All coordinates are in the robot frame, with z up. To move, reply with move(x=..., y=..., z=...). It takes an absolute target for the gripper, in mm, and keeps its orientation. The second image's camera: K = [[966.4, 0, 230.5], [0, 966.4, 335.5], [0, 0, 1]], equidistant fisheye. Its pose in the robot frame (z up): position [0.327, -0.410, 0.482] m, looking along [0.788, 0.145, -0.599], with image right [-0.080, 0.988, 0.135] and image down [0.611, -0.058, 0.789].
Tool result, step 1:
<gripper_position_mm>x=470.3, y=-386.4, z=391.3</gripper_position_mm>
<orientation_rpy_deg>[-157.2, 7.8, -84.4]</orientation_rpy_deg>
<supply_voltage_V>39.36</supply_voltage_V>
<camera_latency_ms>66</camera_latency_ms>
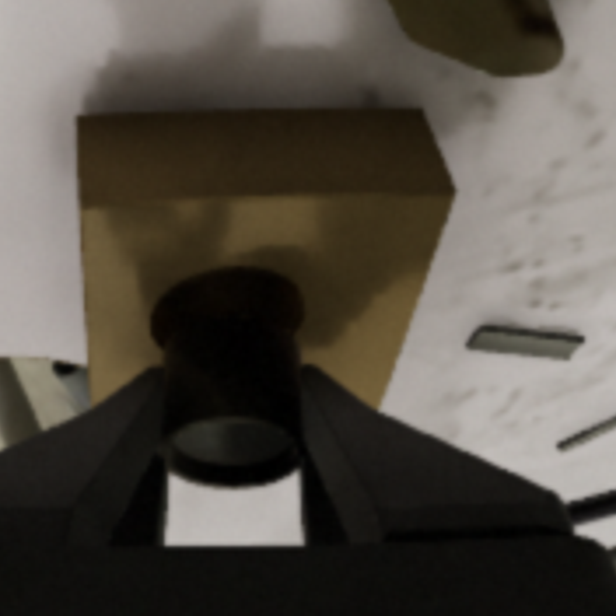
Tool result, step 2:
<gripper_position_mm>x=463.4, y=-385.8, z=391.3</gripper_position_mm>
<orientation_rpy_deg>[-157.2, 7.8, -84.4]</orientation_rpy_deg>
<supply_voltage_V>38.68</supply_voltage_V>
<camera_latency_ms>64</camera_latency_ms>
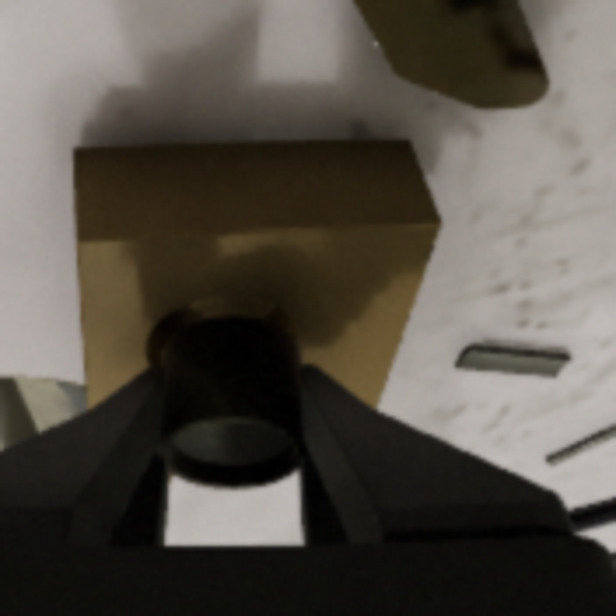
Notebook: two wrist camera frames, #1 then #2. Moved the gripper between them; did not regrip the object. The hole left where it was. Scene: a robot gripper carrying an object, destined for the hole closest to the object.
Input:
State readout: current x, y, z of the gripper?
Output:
x=463.4, y=-385.8, z=391.3
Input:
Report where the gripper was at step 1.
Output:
x=470.3, y=-386.4, z=391.3
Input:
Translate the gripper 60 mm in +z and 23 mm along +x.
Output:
move(x=486.4, y=-385.8, z=451.3)
